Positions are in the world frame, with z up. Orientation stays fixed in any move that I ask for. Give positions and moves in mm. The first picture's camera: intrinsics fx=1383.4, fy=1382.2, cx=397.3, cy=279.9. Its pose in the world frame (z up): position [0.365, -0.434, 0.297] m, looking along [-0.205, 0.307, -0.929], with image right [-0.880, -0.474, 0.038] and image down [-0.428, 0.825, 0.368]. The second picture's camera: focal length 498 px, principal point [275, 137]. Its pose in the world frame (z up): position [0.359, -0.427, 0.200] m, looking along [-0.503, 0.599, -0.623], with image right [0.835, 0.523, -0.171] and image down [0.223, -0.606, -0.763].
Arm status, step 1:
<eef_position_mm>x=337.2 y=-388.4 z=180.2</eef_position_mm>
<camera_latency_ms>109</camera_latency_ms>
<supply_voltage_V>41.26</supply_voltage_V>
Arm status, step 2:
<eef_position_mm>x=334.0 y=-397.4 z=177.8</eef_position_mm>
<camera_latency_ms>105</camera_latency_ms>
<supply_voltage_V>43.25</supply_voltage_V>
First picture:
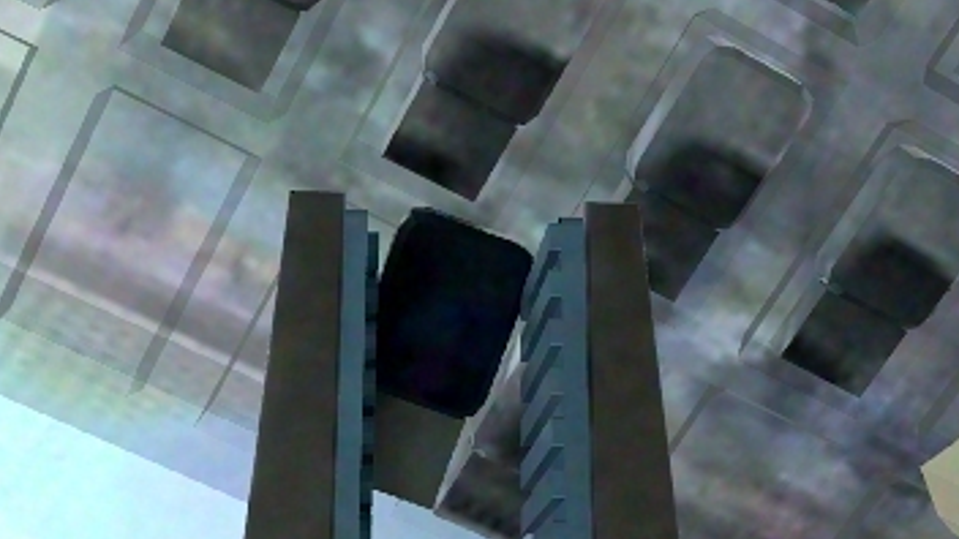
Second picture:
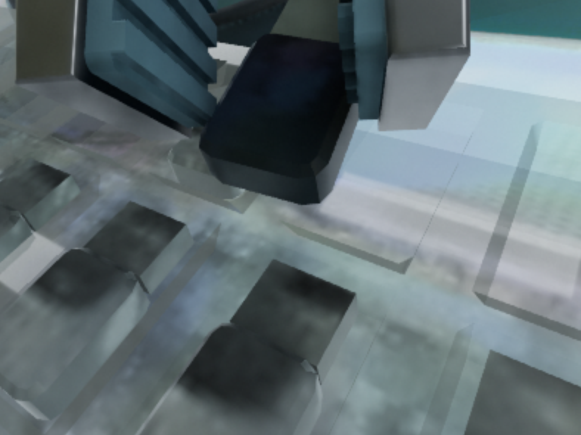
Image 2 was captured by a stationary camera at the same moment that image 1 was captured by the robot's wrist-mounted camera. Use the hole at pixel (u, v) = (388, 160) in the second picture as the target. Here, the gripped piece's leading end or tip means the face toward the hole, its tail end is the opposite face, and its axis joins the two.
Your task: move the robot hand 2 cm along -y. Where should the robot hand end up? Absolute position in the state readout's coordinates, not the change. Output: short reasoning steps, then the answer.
Now at x=334.0 y=-397.4 z=177.8
Move by x=0.0 y=-20.0 z=0.0
x: 334.0 + 0.0 = 334.0
y: -397.4 - 20.0 = -417.4
z: 177.8 + 0.0 = 177.8
Final answer: x=334.0 y=-417.4 z=177.8
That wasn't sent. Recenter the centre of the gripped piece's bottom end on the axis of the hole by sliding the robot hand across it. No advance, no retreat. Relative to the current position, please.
x=5.3 y=11.6 z=0.0
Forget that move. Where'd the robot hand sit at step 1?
x=337.2 y=-388.4 z=180.2
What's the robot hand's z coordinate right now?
177.8
